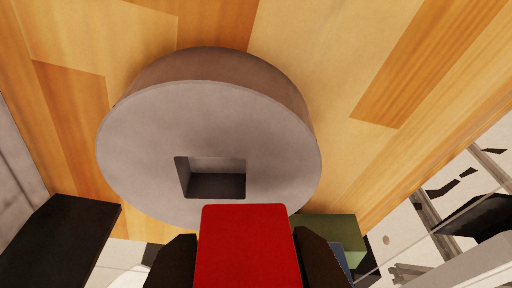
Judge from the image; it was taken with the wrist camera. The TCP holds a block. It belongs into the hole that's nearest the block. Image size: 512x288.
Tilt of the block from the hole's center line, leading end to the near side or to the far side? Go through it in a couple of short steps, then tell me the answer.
If it were straight, the block would be seen about 60° from end-on
It's seen about 59° from end-on
Its back end leans 60 - 59 = 1° to the near side, so its leading end points to the far side
Final answer: far side
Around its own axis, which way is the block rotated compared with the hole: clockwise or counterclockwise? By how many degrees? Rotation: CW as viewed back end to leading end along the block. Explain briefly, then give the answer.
Across its leading end, its midline runs from [205, 225] to [280, 223]
Matched to the hole, that would run from [205, 226] to [280, 222]
So it's rolled about 2° clockwise
Final answer: clockwise, 2°
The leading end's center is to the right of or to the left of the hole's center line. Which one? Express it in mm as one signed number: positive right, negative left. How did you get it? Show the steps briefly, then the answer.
Leading end at [243, 224], hole at [212, 179]
Gap along the axis ≈ 22.9 mm
Pushed straight in, it lands at [245, 179]
Its miss has a component of 32.2 px right
Scale that way ≈ 2.17 px/mm
Offset = 32.2 / 2.17 = 14.8 mm
Final answer: 14.8
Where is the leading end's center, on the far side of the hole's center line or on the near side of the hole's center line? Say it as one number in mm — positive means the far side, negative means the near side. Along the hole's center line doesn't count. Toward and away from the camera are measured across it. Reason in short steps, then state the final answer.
Leading end at [243, 224], hole at [212, 179]
Gap along the axis ≈ 22.9 mm
Pushed straight in, it lands at [245, 179]
Its miss has a component of 3.5 px to the near side
Scale that way ≈ 1.39 px/mm
Offset = 3.5 / 1.39 = 2.5 mm
Final answer: -2.5
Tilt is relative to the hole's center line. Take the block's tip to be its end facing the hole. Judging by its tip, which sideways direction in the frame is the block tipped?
Left
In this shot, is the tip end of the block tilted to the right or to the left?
It's tilted to the left.
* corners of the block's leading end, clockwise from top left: [202, 202], [285, 201], [276, 242], [207, 244]
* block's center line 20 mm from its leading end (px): [245, 278]
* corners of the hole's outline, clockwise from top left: [172, 156], [246, 157], [245, 199], [184, 198]
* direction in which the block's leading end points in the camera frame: [-0.07, -0.65, 0.76]
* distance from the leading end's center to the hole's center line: 15.1 mm
